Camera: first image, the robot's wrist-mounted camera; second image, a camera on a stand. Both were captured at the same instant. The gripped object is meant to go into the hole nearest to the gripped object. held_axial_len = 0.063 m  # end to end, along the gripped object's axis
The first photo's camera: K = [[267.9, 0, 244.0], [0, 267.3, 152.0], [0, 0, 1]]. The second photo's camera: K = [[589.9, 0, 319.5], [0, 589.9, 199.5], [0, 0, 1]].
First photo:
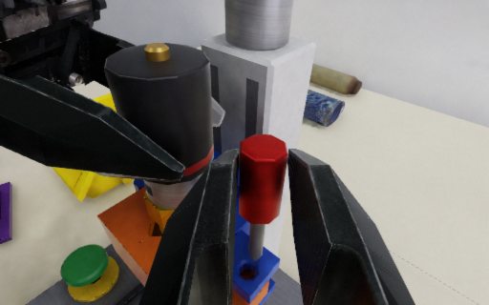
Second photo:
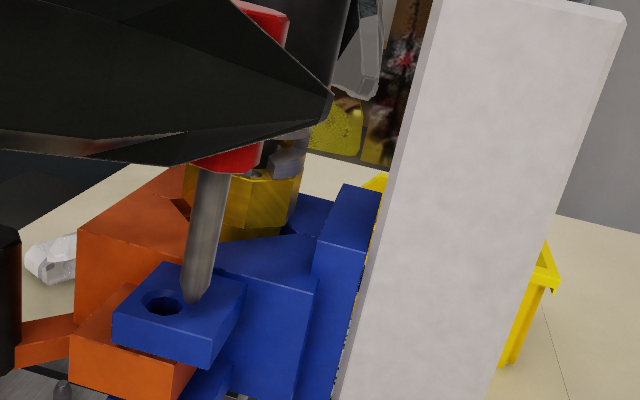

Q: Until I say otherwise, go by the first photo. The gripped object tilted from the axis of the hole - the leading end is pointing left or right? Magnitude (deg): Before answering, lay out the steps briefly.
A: Leading end at (254, 258)
50 mm back along its center line: (261, 176)
If it were straight, that would be at (261, 181)
The difference has a component of 0.1 px left
At about 2.95 px/mm, that's 0.1 / 2.95 = 0.0 mm
Its tail end leans asin(0.0 / 50) = 0° that way
Final answer: 0°

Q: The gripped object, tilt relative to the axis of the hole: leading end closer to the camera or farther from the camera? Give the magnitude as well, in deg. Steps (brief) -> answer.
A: If it were straight, the gripped object would be seen about 29° from end-on
It's seen about 32° from end-on
Its tail end leans 32 - 29 = 3° farther from the camera, so its leading end points closer to the camera
Final answer: 3° closer

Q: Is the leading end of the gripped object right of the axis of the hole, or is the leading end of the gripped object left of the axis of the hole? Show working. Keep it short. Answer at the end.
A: Leading end at (254, 258), hole at (247, 270)
Gap along the axis ≈ 1.2 mm
Pushed straight in, it lands at (254, 260)
Its miss has a component of 6.1 px right
Scale that way ≈ 2.22 px/mm
Offset = 6.1 / 2.22 = 2.7 mm
Final answer: right

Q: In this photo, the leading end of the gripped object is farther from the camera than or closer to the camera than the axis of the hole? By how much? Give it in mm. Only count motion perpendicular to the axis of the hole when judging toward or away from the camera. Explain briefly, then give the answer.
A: The first photo: leading end at (254, 258), hole at (247, 270)
The second photo: leading end at (190, 302), hole at (164, 302)
Let g be the gap along the axis, d the offset away from the first photo's camera, and s the offset to the right in the first photo
s ≈ 2.7 mm
In the first photo it looks 4.8 mm out along the axis: 0.45 g + 0.89 d - 0.02 s = 4.8
In the second photo it looks 0.2 mm out along the axis: 0.83 g + 0.14 d - 0.54 s = 0.2
Solving: g = 1.2 mm, d = 4.9 mm
Final answer: 4.9 mm farther
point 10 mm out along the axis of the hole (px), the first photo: (248, 258)
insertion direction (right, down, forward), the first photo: [-0.02, 0.77, 0.63]
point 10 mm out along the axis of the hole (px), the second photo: (169, 262)
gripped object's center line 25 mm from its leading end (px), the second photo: (210, 197)
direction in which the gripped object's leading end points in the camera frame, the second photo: [-0.24, 0.91, 0.35]
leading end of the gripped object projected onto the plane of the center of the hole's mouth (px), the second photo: (190, 307)
